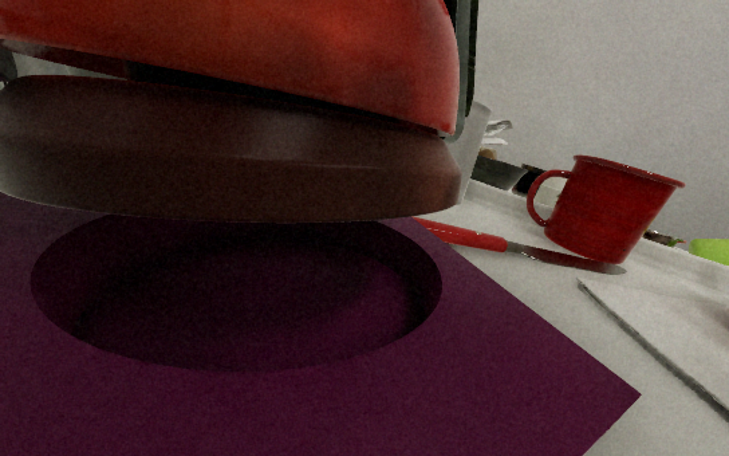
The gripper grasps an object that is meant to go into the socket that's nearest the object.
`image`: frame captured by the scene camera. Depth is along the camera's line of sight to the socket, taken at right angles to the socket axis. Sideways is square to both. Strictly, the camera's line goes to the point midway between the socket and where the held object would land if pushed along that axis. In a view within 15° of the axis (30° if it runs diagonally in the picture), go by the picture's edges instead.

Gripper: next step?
Tilt the object's top 7.5° right and 7.3° closer to the camera, pivoting on its bottom. Then slide it straight in.
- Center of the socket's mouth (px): (298, 247)
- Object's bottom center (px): (296, 183)
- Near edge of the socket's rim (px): (293, 368)
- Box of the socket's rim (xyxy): [30, 196, 441, 370]
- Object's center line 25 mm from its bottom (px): (283, 41)
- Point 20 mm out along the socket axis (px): (302, 164)
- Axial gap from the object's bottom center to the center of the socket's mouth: 15.9 mm
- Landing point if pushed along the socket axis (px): (293, 247)
